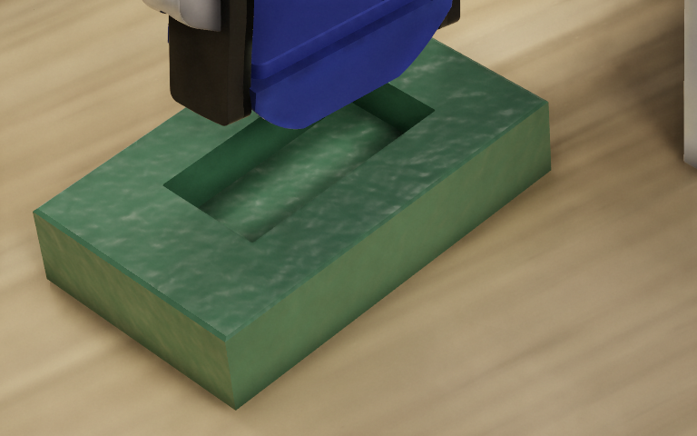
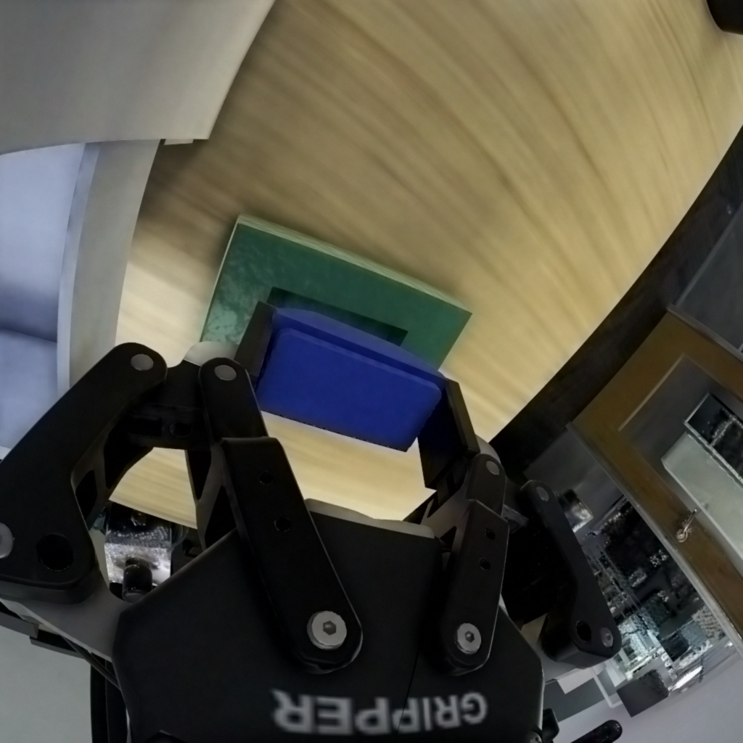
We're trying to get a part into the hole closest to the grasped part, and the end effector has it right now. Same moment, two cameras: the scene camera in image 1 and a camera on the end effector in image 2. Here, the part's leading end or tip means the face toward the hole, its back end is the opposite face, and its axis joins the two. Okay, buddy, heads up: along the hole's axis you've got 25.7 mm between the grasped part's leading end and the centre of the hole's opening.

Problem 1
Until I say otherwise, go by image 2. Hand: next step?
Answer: Tilt the part's back end 8 degrees away from the camera, pivoting on its leading end. Roll it 3 degrees counterclockwise, as seen from its back end. Shift the part 4.3 mm away from the camera. Then push it straight in.
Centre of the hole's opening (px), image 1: x=300, y=147
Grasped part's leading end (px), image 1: x=307, y=68
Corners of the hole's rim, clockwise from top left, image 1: x=161, y=185, x=344, y=58, x=435, y=110, x=252, y=243
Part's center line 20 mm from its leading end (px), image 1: x=312, y=4
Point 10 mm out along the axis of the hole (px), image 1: x=296, y=117
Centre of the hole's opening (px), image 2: x=329, y=342
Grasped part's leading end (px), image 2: x=339, y=367
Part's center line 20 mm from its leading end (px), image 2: x=349, y=393
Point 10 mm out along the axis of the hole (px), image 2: x=334, y=354
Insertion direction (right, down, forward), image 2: [-0.28, -0.55, 0.79]
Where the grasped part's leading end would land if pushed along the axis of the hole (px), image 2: x=326, y=334
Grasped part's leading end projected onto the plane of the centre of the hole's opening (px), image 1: x=317, y=146
